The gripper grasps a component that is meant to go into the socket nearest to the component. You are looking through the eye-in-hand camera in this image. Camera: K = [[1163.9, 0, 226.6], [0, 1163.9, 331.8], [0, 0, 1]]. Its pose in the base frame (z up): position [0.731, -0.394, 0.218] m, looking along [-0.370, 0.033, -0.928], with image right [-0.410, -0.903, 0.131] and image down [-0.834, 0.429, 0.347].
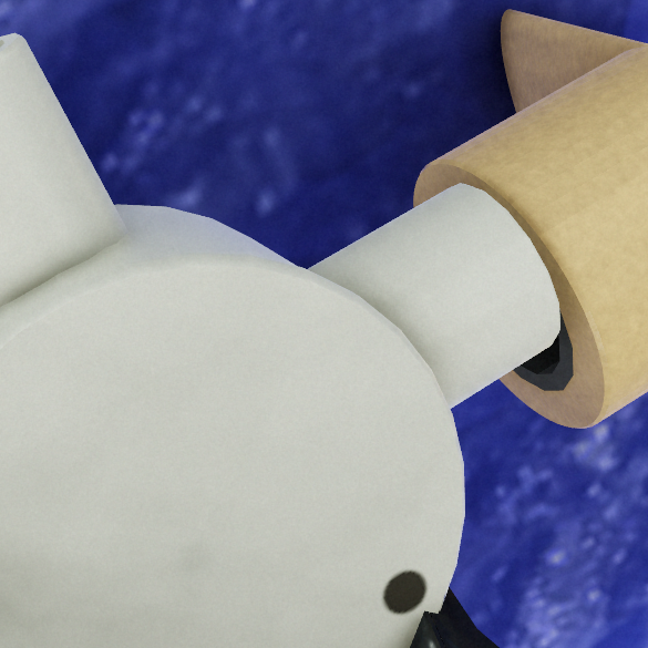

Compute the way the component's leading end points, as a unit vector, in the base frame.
[0.02, -0.98, -0.19]
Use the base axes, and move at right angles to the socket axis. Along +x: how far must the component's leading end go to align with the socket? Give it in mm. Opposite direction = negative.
-10.0
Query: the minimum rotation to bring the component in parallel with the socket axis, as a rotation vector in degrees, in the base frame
[1, 0, -1]
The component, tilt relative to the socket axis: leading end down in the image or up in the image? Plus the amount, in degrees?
0°
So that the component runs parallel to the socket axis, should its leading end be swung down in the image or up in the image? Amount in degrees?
0°
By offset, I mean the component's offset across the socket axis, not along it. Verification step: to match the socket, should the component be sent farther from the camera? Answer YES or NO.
YES
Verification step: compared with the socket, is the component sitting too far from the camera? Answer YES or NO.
NO
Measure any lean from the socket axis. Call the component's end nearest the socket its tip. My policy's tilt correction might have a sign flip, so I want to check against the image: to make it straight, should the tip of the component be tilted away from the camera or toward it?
The tip should be tilted away from the camera.
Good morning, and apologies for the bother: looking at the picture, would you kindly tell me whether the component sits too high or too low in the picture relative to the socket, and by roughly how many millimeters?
Too high, by 4.0 mm
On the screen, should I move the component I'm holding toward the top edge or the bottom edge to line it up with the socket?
bottom
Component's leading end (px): [502, 263]
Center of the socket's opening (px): [501, 298]
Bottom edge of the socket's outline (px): [549, 374]
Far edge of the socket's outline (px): [473, 313]
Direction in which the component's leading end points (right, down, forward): [0.85, -0.50, 0.14]
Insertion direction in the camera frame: [0.85, -0.49, 0.17]
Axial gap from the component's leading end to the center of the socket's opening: 3.1 mm
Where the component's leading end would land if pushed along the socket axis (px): [521, 252]
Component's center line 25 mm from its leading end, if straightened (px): [344, 358]
